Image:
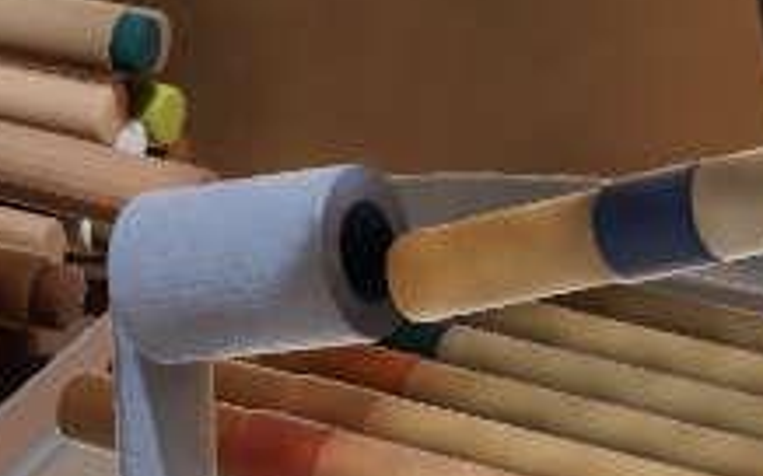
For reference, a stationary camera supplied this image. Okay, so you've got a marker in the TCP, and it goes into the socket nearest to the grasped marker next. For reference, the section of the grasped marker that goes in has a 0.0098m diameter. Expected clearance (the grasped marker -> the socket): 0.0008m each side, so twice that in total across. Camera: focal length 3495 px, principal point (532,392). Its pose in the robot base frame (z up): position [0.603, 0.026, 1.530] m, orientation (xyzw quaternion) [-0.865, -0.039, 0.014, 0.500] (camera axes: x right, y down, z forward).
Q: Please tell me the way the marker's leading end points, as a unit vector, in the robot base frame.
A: [-0.87, 0.28, -0.41]
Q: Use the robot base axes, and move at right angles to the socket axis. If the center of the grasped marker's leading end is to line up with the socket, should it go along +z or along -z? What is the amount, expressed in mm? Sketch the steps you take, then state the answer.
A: Move down in the image ≈ -3.5 mm, along [0.17, -0.45, -0.88]
Move farther from the camera ≈ -0.3 mm, along [0.42, 0.84, -0.34]
z: -3.5 × -0.88 + -0.3 × -0.34 = 3.2 mm
Answer: 3.2 mm +z
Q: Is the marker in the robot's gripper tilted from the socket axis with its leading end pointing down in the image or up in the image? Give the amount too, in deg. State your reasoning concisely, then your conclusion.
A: Leading end at (408,279)
30 mm back along its center line: (648,225)
If it were straight, that would be at (653,250)
The difference has a component of 24.8 px up in the image
At about 9.65 px/mm, that's 24.8 / 9.65 = 2.6 mm
Its back end leans asin(2.6 / 30) = 5° that way, so its leading end points down in the image
Answer: 5° down
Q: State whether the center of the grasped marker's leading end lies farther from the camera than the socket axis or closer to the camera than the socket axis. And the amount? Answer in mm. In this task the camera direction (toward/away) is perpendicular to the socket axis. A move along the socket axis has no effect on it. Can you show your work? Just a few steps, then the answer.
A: Leading end at (408,279), socket at (368,251)
Gap along the axis ≈ 4.4 mm
Pushed straight in, it lands at (373,283)
Its miss has a component of 1.5 px farther from the camera
Scale that way ≈ 4.88 px/mm
Offset = 1.5 / 4.88 = 0.3 mm
Answer: 0.3 mm farther
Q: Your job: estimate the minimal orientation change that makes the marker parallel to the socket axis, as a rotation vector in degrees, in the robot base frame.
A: [2, 4, -1]
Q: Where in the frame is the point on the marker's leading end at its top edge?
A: (399,234)
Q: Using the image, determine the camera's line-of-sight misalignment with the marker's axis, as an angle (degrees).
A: 58
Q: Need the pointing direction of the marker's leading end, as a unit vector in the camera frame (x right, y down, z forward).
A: [-0.85, 0.17, 0.50]
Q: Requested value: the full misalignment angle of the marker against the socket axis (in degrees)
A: 5
